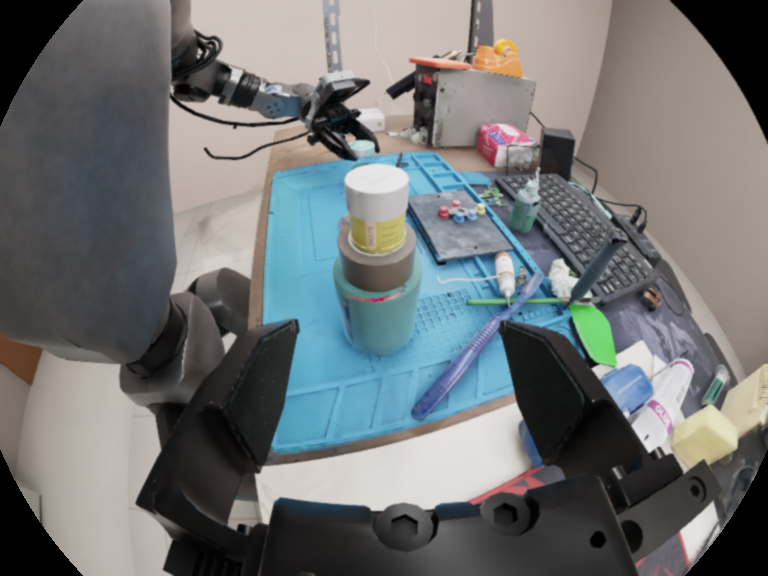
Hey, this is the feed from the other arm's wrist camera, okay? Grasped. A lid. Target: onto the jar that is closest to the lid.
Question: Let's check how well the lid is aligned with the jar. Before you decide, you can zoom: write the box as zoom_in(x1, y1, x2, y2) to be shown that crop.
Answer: zoom_in(310, 120, 410, 220)
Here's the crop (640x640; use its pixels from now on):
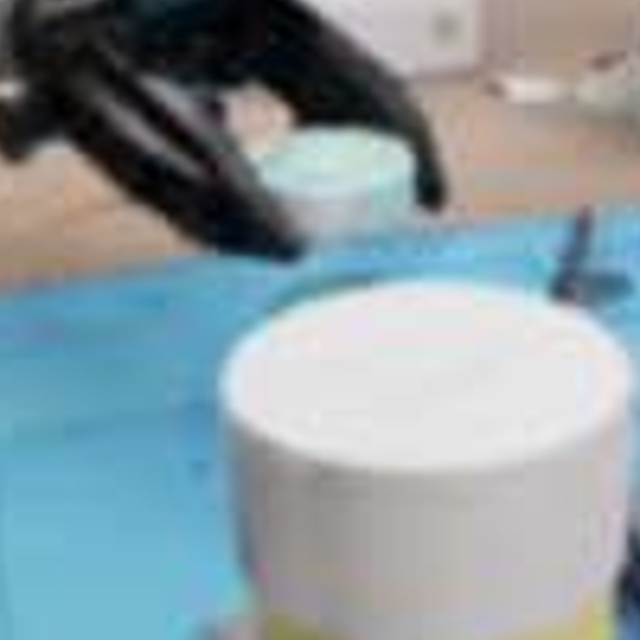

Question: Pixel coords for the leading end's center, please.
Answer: (328, 207)

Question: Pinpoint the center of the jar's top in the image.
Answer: (340, 306)

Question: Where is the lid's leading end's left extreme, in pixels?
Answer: (242, 212)

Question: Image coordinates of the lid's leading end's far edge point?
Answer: (327, 175)

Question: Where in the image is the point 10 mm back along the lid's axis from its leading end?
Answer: (326, 166)

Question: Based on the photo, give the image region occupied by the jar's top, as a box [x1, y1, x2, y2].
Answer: [268, 277, 410, 337]

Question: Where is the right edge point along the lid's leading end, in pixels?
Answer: (414, 203)

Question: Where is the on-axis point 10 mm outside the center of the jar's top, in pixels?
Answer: (338, 267)

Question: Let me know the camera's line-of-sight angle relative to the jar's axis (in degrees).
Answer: 64°

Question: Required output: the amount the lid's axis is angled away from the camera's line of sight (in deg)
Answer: 67°

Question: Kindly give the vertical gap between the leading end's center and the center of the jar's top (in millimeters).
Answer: 24 mm

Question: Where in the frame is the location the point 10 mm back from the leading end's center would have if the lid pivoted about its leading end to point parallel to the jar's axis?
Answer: (326, 166)

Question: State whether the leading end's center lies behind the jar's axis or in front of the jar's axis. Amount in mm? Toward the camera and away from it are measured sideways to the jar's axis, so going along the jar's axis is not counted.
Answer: Hard to tell from this view: probably between 8 mm in front and 7 mm behind. I'd look again from closer, or from another side.
